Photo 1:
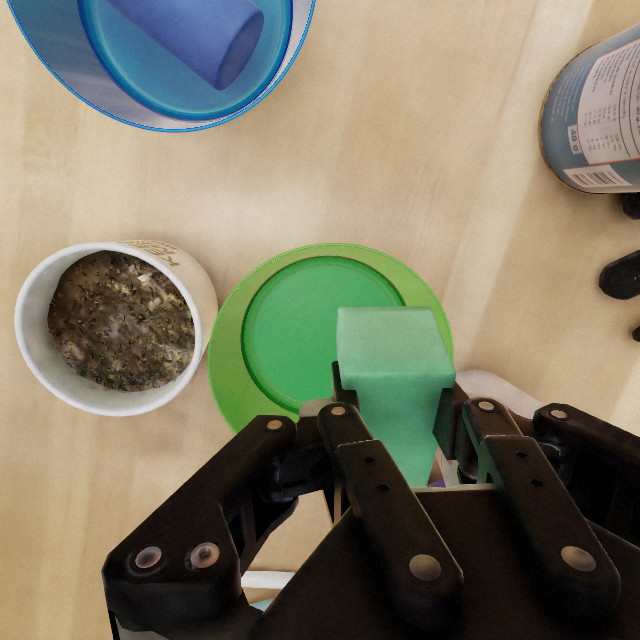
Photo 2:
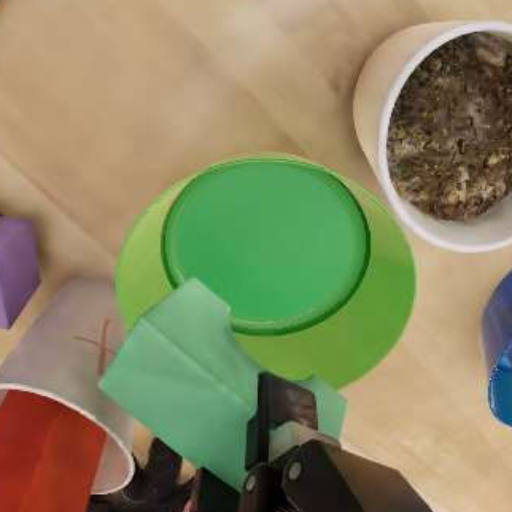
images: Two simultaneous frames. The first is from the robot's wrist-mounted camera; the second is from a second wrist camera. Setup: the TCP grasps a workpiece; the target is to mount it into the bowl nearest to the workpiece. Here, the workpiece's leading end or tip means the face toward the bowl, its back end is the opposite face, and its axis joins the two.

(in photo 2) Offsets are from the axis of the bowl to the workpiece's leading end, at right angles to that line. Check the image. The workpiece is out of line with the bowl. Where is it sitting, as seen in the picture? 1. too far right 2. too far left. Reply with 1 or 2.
2
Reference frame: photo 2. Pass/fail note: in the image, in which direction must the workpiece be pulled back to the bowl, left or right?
Right
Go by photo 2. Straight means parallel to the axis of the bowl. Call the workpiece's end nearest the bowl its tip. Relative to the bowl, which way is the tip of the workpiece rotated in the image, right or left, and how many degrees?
Right, 17 degrees
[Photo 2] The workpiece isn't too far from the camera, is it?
Yes, it is.
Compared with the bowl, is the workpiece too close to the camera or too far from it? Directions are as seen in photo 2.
Too far
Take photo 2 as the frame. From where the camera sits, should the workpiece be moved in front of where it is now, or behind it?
in front
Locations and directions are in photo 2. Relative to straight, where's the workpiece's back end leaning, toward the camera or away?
It's leaning toward the camera.
